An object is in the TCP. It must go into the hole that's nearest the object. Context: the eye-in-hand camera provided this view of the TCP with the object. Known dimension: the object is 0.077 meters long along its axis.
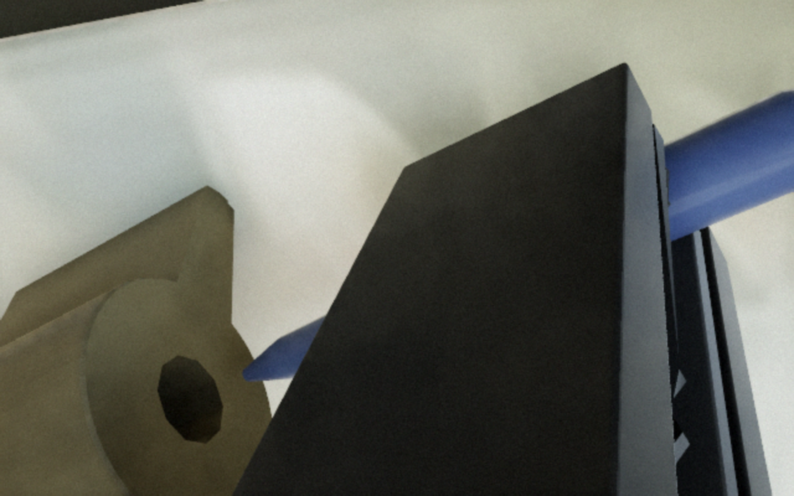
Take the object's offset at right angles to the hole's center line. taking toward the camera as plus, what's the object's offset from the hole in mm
-6 mm
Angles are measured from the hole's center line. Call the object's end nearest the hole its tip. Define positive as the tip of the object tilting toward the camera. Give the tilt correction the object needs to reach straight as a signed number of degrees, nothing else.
4
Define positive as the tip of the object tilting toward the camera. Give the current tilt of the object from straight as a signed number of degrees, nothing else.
-4
